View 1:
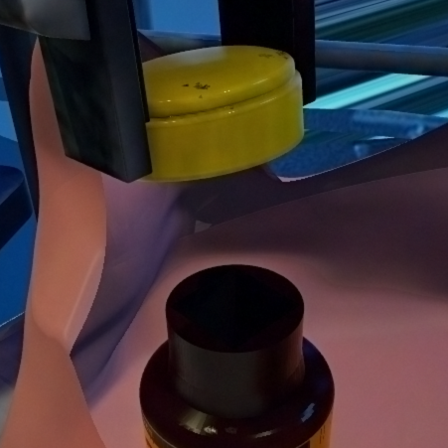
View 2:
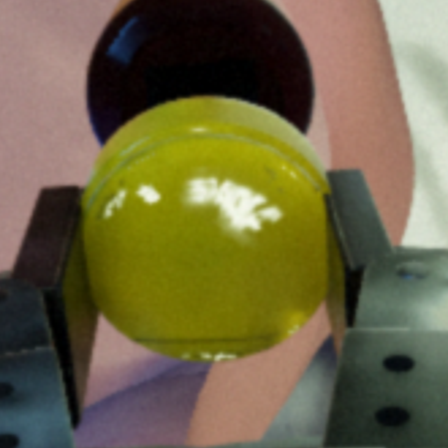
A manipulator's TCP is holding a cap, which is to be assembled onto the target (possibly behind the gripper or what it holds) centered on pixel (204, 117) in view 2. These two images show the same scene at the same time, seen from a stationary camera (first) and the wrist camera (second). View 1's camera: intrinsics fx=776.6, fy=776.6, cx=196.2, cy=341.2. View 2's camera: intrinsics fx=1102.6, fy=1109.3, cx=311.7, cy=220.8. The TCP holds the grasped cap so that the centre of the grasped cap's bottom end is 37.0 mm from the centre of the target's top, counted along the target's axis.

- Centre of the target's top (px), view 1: (234, 305)
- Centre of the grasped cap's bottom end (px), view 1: (205, 145)
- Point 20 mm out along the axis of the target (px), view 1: (232, 232)
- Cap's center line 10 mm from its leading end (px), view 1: (197, 96)
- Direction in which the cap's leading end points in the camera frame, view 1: [0.16, 0.85, 0.50]
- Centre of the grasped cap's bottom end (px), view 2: (209, 212)
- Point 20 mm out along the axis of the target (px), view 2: (206, 139)
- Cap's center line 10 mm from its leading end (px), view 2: (209, 243)
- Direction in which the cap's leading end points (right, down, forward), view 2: [-0.08, -0.49, 0.87]
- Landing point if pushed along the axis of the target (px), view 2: (204, 160)
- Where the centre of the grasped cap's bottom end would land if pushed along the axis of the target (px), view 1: (211, 289)
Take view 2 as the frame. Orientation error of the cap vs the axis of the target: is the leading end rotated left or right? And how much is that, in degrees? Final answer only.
2° right
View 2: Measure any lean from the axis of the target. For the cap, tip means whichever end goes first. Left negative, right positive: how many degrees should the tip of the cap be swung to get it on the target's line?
-2°
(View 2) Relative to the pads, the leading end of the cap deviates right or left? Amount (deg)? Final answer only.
1° right
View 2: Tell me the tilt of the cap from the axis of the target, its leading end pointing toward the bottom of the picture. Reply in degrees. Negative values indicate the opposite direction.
-13
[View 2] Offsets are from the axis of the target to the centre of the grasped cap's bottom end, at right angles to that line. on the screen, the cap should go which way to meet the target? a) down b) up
b
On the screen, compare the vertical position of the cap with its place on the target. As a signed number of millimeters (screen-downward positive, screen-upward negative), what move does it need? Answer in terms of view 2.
-8 mm
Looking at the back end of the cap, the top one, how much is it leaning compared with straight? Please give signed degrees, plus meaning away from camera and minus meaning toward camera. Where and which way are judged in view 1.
+11°
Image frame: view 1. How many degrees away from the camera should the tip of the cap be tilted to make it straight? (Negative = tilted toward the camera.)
11°
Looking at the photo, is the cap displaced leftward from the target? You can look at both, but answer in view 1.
Yes
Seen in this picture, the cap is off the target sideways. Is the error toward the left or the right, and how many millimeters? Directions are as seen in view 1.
Toward the left, 5 mm
